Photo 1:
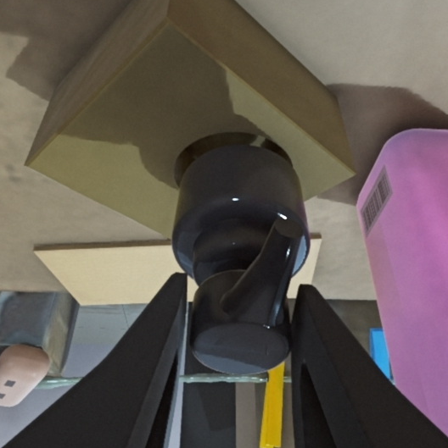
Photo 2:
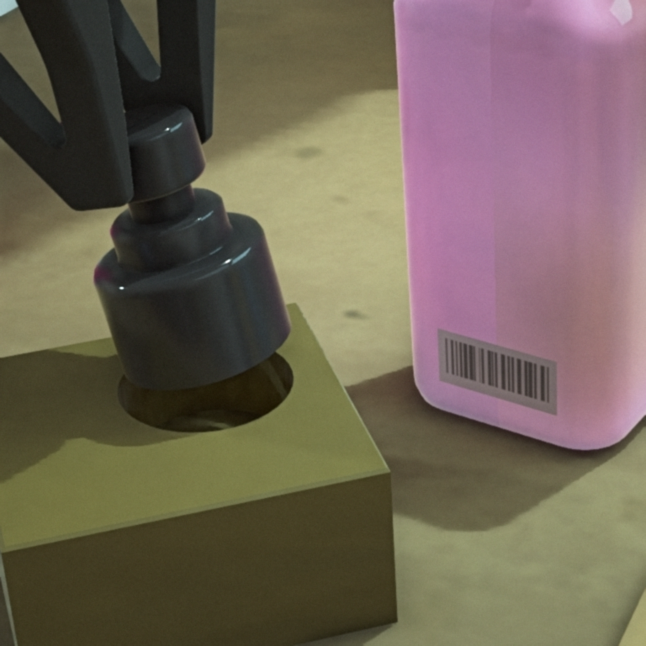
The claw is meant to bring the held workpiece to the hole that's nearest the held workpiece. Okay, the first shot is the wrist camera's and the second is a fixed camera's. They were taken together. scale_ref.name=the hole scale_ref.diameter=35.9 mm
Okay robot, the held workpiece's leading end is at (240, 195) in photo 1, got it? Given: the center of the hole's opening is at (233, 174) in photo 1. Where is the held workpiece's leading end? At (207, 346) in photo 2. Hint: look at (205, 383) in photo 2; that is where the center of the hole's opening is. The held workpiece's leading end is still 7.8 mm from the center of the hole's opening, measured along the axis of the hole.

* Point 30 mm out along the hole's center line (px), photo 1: (233, 262)
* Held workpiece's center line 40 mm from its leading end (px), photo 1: (240, 311)
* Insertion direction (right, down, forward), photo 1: [0.03, -0.75, 0.66]
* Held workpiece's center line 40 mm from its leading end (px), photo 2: (150, 166)
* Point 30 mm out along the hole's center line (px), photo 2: (192, 253)
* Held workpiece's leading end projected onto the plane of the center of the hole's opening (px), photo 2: (210, 378)
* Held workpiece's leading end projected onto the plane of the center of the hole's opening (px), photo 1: (239, 174)
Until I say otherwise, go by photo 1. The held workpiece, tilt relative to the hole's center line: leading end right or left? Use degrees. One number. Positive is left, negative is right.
-1
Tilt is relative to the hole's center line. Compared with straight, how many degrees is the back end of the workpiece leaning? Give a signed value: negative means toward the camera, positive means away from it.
-12°
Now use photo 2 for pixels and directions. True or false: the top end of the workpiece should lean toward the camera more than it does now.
True
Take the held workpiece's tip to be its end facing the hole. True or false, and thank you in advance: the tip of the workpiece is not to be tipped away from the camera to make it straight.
False
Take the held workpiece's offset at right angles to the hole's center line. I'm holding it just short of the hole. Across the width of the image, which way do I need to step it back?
To the left.
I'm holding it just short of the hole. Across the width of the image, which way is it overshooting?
To the right.
